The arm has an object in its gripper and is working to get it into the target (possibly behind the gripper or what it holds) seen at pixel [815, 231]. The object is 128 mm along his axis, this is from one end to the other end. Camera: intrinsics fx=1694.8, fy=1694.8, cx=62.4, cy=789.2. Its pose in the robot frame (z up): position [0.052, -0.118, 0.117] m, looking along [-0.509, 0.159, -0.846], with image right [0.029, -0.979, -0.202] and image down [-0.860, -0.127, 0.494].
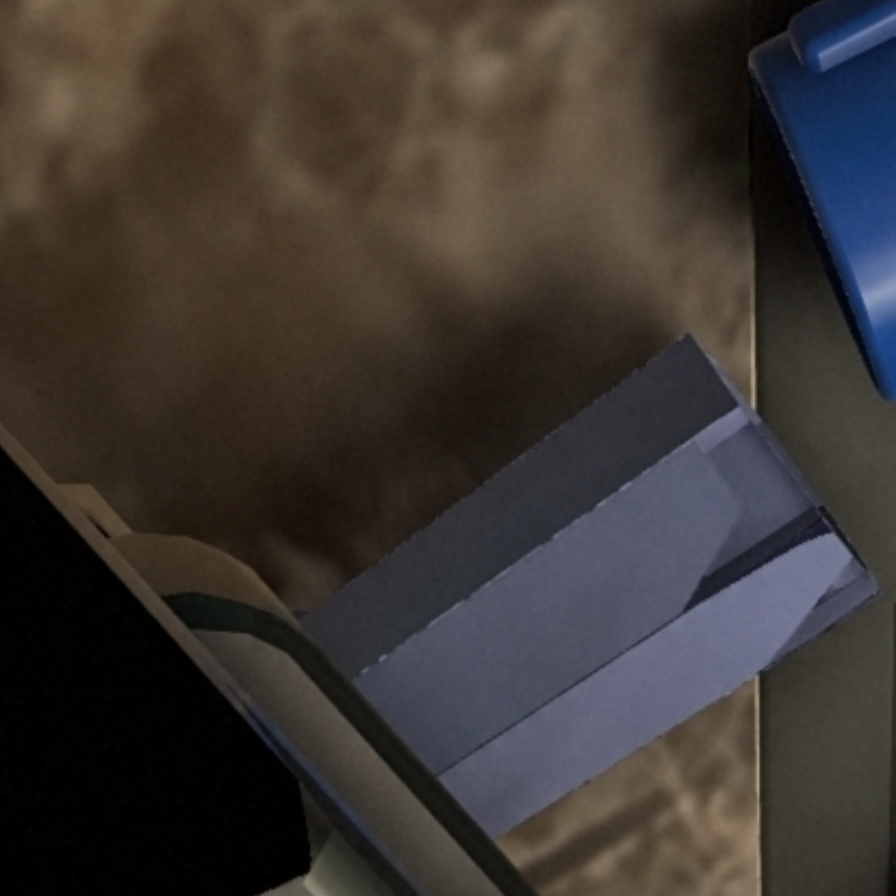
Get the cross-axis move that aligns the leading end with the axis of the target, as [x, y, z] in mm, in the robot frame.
[7.8, 4.6, -7.6]
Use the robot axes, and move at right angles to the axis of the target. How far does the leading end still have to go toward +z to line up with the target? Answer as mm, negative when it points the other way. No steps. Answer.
-8
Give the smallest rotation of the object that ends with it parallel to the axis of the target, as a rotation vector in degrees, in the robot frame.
[-3, -3, -12]
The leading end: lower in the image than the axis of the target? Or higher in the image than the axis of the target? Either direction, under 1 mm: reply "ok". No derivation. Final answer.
lower
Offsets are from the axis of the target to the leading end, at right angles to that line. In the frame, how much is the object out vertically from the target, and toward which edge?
11 mm, toward the bottom edge
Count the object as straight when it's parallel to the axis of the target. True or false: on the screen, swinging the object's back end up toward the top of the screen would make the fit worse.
False
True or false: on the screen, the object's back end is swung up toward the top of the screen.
False
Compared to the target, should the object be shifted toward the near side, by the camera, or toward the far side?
Toward the far side, 4 mm.
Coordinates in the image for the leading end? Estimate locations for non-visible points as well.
(787,460)
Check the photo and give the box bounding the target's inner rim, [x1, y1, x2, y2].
[750, 68, 879, 392]
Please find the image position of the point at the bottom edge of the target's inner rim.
(880,393)
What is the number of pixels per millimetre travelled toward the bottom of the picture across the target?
18.1
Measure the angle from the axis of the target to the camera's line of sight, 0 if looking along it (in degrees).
88 deg
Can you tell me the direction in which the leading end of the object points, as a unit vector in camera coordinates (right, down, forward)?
[0.72, -0.53, -0.45]
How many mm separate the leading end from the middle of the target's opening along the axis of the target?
6 mm
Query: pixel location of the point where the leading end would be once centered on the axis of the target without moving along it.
(715,278)
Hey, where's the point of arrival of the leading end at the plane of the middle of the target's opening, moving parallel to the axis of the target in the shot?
(893,417)
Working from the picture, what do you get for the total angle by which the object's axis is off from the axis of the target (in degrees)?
13 deg
